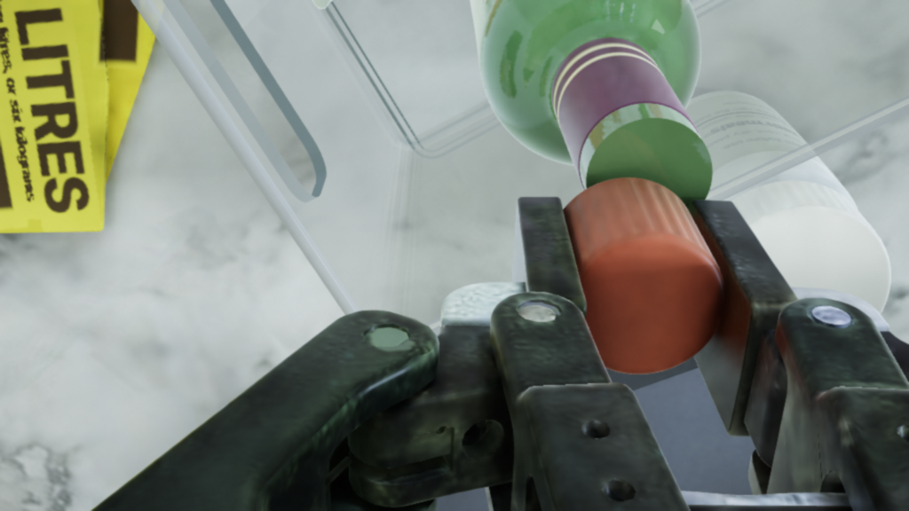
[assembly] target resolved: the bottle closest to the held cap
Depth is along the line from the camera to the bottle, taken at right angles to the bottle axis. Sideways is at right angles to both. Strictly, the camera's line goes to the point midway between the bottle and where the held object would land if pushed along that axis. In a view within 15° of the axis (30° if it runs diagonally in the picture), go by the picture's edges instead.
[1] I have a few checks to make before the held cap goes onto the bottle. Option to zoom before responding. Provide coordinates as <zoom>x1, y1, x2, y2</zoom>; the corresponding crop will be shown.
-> <zoom>420, 60, 800, 440</zoom>
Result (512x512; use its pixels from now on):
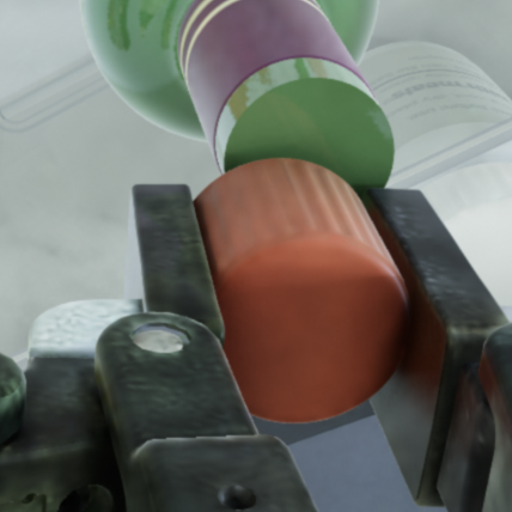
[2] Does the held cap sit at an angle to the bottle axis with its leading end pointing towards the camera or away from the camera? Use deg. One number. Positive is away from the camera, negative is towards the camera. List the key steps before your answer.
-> If it were straight, the held cap would be seen about 27° from end-on
It's seen about 27° from end-on
Its tail end leans 27 - 27 = 0°
Answer: 0
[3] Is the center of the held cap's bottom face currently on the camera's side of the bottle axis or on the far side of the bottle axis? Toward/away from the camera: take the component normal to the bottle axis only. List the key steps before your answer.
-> Leading end at (272, 248), bottle at (309, 159)
Gap along the axis ≈ 2.8 mm
Pushed straight on, it lands at (269, 239)
Its miss has a component of 57.8 px away from the camera
Scale that way ≈ 7.43 px/mm
Offset = 57.8 / 7.43 = 7.8 mm
Answer: Far side
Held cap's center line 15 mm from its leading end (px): (293, 306)
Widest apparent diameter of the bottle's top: 175 px
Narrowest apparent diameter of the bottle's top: 155 px
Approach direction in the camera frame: [-0.01, -0.43, 0.90]
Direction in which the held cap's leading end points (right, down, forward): [-0.01, -0.44, 0.90]
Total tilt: 0°
